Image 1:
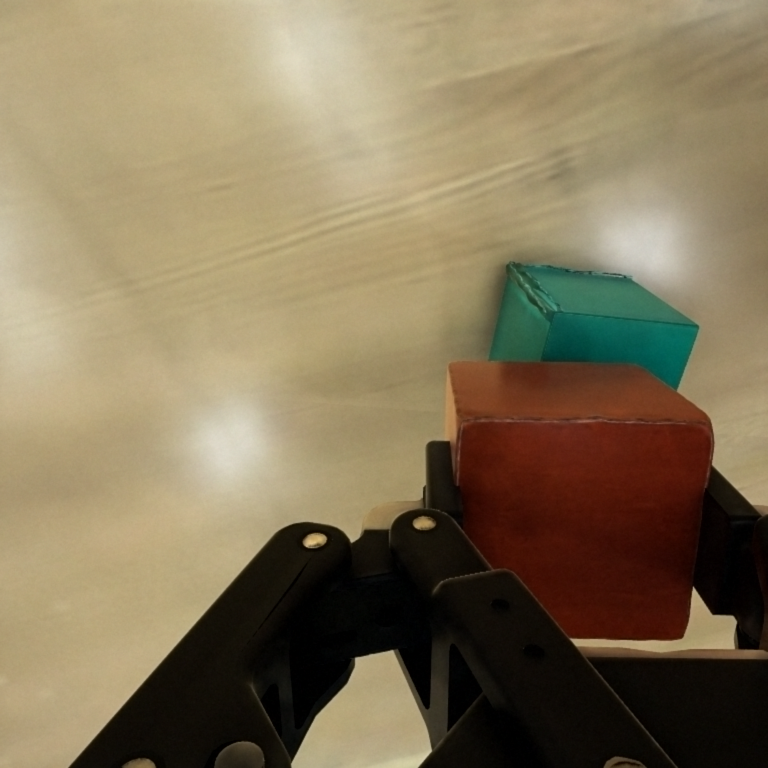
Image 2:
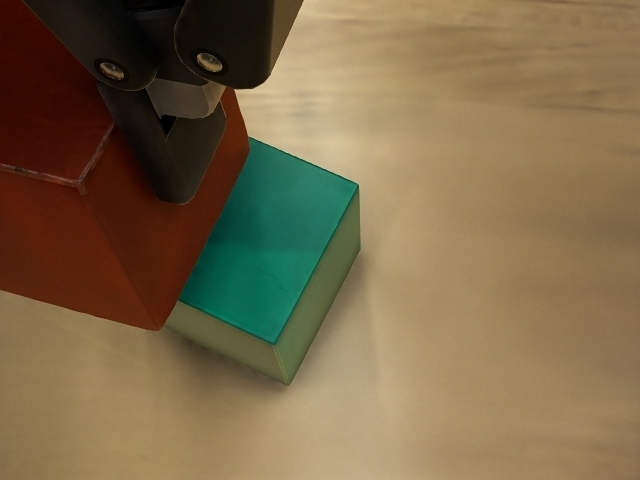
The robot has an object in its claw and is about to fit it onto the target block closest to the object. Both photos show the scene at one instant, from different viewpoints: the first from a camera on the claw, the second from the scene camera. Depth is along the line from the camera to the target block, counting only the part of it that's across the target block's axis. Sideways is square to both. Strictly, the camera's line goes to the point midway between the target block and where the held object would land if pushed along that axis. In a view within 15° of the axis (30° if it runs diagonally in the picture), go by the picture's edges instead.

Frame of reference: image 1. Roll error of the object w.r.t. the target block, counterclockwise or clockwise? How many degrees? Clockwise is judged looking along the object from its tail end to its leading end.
Counterclockwise, 8°

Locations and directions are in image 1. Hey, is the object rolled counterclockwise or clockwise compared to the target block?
Counterclockwise

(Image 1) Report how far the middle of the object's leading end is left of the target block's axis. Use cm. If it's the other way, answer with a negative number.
2.5

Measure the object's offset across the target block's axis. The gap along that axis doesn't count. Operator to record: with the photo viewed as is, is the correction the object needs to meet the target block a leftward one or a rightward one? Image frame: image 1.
Rightward

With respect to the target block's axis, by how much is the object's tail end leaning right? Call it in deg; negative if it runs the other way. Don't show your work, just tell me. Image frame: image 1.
-1

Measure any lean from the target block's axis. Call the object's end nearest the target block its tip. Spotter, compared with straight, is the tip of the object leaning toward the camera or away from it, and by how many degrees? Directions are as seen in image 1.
Away from the camera, 14°

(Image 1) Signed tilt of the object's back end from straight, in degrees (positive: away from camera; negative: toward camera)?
-14°
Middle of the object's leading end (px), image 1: (535, 448)
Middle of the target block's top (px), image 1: (604, 389)
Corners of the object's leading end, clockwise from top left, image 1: (446, 359), (637, 362), (619, 532), (441, 528)
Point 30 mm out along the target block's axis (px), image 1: (654, 442)
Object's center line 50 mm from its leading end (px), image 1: (578, 536)
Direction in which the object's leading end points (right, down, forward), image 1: [0.04, -0.26, 0.96]
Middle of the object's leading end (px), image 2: (108, 213)
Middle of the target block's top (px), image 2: (232, 222)
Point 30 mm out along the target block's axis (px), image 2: (214, 168)
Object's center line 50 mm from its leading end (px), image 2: (24, 55)
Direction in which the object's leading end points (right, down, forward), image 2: [0.13, 0.55, 0.82]
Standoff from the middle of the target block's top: 1.3 cm
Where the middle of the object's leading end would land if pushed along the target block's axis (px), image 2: (121, 234)
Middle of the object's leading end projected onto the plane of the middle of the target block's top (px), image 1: (521, 426)
